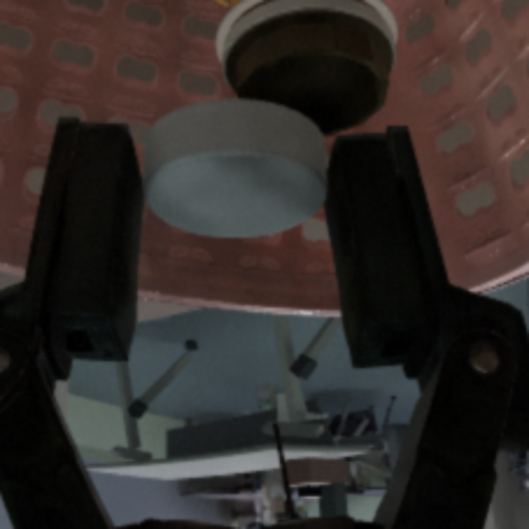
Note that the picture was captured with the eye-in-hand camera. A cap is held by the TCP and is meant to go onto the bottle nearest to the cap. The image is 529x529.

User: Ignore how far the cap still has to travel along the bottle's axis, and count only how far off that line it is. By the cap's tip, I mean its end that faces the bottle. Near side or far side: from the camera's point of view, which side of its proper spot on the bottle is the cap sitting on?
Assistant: Far side
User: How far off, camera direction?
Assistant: 6 mm too far from the camera.
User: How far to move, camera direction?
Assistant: 6 mm toward the camera.
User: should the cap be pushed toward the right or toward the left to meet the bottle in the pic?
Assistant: toward the right
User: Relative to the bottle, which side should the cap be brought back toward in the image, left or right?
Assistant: Right
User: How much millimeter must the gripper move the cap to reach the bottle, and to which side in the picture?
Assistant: 17 mm to the right
